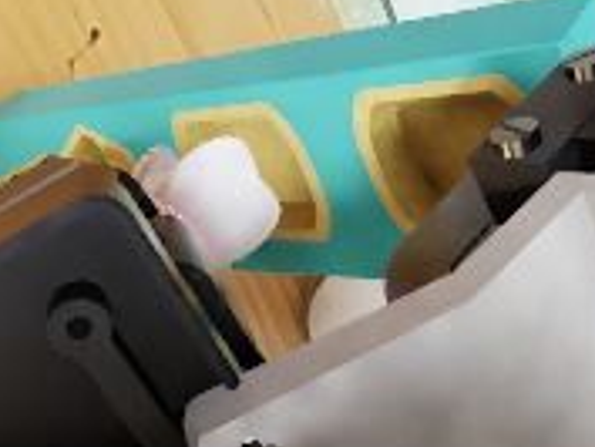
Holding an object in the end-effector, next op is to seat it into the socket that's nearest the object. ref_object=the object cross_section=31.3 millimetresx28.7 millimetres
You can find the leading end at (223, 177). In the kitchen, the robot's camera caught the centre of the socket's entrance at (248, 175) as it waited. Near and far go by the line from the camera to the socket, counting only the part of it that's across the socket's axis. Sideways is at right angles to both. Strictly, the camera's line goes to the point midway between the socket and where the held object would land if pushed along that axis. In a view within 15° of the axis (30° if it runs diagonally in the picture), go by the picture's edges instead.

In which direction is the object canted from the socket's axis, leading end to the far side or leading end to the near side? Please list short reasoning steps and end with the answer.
If it were straight, the object would be seen about 53° from end-on
It's seen about 58° from end-on
Its rear end leans 58 - 53 = 5° to the far side, so its leading end points to the near side
Final answer: near side

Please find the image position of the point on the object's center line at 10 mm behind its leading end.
(198, 201)

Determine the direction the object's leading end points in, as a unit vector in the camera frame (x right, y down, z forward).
[0.58, -0.55, 0.60]

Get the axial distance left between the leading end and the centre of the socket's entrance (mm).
4.8

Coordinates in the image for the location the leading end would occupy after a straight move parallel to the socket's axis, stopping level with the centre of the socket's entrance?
(234, 166)

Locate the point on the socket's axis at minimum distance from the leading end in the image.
(237, 186)
